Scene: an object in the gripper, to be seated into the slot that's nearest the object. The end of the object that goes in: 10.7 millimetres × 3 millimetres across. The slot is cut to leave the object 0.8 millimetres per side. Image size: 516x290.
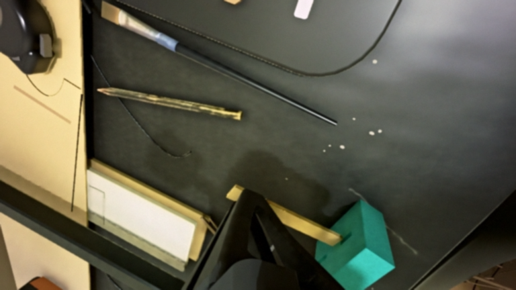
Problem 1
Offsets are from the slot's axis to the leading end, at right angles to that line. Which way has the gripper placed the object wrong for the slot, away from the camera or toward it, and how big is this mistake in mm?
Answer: Away from the camera, 7 mm.

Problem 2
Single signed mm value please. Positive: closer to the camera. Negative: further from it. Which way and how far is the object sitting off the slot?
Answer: -7

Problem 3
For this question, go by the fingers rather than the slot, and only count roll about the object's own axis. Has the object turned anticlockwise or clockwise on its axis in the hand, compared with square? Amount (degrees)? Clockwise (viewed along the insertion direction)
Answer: Can't tell exactly from this view: probably between 25° clockwise and 7° anticlockwise. I'd look again from closer, or from another side.

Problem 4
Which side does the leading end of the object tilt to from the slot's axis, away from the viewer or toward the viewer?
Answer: away

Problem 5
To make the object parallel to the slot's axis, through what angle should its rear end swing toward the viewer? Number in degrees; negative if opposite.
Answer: -16

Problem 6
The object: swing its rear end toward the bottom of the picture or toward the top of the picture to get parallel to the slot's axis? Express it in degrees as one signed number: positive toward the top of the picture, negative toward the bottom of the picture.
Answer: +7

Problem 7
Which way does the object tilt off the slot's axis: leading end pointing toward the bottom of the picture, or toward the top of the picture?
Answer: up

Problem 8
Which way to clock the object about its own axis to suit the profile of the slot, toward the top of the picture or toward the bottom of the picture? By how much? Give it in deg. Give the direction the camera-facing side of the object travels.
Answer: Hard to tell from this view: probably between 16° up and 16° down. I'd look again from closer, or from another side.

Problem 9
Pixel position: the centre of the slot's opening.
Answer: x=346, y=238

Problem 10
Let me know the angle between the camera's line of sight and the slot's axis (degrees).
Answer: 66

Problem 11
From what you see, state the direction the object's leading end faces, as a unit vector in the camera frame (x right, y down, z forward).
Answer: [0.85, 0.46, 0.24]

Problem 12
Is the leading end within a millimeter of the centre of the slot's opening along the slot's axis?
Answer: yes

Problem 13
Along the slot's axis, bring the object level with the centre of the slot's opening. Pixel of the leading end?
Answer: x=338, y=241

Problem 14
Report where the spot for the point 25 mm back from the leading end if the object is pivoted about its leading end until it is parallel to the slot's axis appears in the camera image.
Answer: x=308, y=221

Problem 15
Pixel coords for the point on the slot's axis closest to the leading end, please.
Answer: x=344, y=237
